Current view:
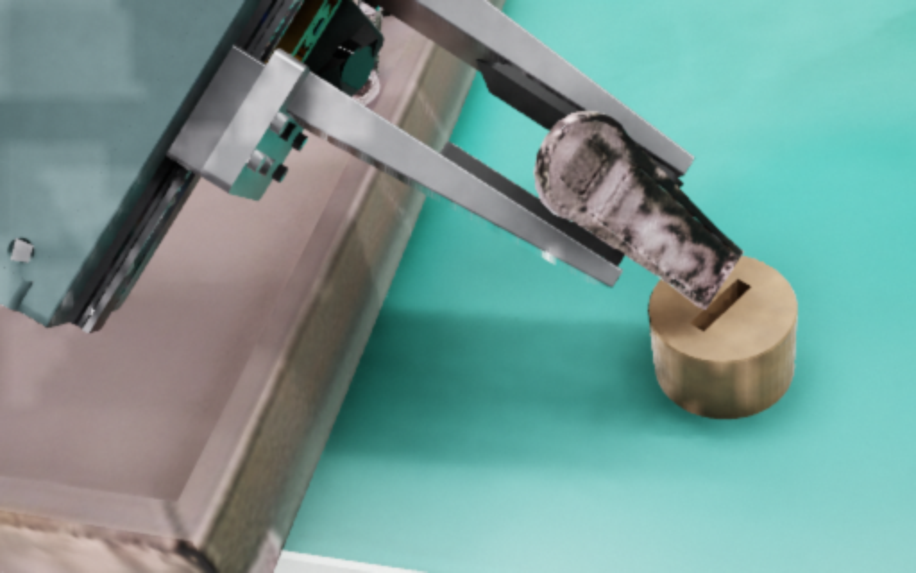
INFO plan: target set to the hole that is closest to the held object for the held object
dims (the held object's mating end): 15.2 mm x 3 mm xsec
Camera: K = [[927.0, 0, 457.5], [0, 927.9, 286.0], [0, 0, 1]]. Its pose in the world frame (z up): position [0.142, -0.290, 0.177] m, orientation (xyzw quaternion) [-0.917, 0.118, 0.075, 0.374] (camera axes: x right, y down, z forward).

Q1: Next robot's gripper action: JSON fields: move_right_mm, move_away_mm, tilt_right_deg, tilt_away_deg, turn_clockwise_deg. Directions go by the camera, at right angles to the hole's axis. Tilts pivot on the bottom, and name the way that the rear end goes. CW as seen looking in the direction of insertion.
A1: {"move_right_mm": -0.1, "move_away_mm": -0.5, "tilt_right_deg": 30, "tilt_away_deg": 10, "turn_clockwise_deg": -3}

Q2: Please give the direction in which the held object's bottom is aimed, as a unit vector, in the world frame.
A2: [0.52, -0.01, -0.85]

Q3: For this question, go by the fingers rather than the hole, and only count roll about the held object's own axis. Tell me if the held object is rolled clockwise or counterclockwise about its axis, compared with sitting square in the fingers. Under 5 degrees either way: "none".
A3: none

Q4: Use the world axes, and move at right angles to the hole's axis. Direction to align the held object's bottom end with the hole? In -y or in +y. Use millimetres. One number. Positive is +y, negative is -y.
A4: -0.4

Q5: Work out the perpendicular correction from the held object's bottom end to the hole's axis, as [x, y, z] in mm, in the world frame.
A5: [-0.3, -0.4, 0.0]
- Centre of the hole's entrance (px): (721, 304)
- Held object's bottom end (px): (720, 279)
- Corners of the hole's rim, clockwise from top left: (689, 323), (737, 278), (752, 286), (703, 331)
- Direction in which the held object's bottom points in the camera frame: [0.70, 0.43, 0.57]
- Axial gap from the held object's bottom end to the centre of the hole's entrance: 7.6 mm
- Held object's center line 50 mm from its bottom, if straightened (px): (713, 81)
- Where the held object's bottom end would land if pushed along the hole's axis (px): (721, 303)
